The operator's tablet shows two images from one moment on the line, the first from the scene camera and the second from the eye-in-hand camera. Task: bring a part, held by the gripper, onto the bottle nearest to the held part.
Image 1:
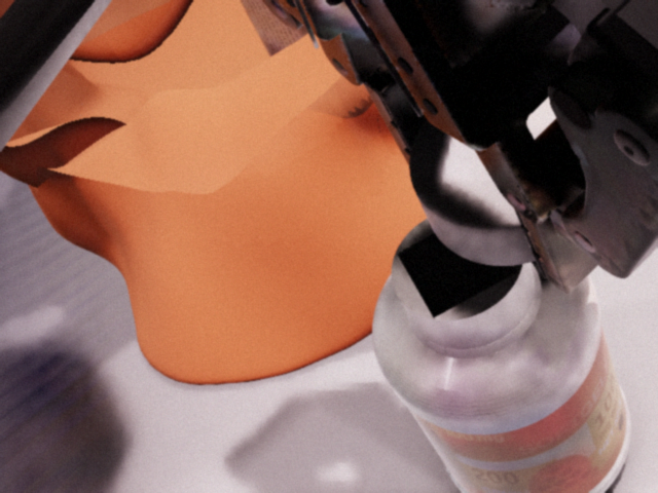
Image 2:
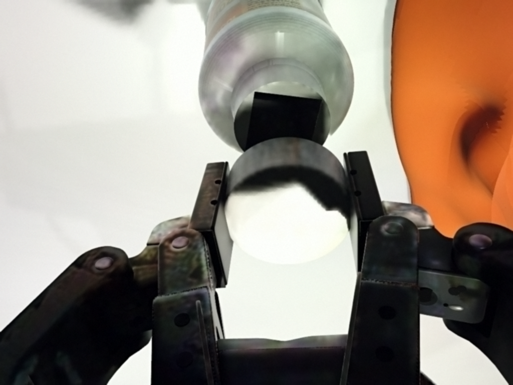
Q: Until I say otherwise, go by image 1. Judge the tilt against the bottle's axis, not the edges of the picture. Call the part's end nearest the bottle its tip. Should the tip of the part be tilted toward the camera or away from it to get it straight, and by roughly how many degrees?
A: Toward the camera, 4°
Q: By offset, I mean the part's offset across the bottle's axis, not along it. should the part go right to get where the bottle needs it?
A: no
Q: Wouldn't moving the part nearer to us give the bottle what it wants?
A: Yes
